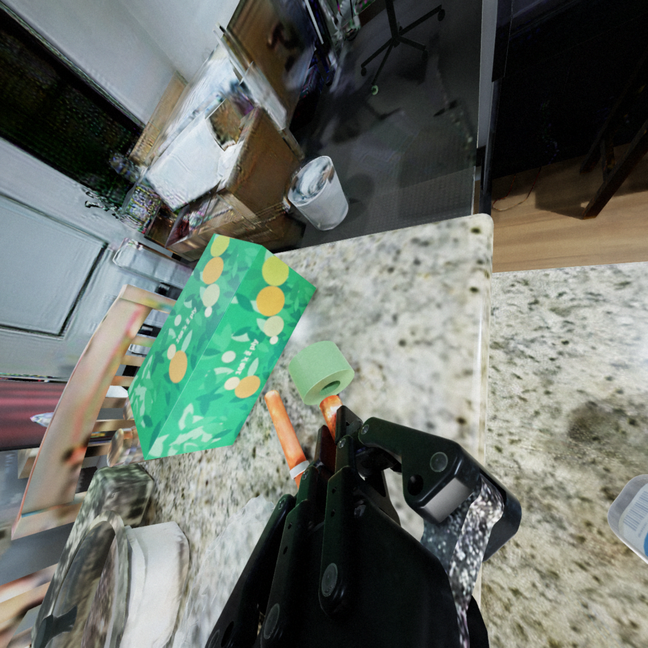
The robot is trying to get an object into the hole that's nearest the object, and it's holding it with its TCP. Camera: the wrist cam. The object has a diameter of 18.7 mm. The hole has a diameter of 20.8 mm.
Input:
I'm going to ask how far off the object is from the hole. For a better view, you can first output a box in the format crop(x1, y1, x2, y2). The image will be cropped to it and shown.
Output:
crop(270, 350, 370, 450)
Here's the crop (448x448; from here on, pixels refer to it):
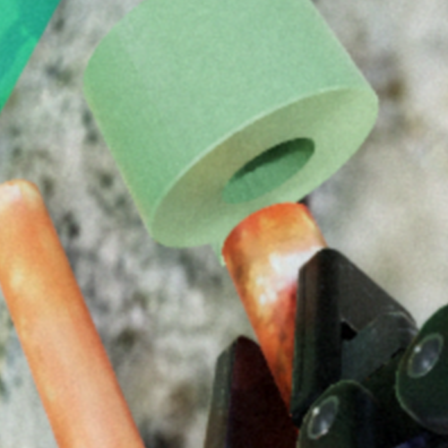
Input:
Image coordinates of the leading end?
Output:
(267, 236)
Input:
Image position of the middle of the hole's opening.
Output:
(269, 171)
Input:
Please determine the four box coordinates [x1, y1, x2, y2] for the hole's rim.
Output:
[221, 137, 315, 203]
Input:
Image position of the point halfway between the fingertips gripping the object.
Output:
(319, 340)
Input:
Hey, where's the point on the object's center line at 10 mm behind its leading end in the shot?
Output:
(289, 281)
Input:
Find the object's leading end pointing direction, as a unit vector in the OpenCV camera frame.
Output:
[-0.37, -0.55, 0.75]
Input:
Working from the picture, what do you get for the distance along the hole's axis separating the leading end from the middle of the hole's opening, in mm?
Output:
9.5 mm
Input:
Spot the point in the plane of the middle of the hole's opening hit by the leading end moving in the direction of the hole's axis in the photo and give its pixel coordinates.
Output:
(244, 193)
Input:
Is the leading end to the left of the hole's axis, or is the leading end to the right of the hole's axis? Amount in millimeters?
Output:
left, 6.3 mm
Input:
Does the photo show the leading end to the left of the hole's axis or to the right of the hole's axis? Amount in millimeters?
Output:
left, 6.3 mm
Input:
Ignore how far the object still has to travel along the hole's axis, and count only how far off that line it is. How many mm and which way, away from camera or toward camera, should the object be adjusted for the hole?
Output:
3.1 mm toward the camera.
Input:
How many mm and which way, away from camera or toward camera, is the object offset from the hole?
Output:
3.1 mm away from the camera.
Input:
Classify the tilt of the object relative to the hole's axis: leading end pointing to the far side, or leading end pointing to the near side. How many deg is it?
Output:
far side, 14 degrees
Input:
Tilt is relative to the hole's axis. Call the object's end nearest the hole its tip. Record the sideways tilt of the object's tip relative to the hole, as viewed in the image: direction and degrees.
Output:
Right, 3°
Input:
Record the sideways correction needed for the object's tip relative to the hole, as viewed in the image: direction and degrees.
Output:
Left, 3°
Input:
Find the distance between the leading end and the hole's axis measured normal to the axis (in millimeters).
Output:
7.0 mm
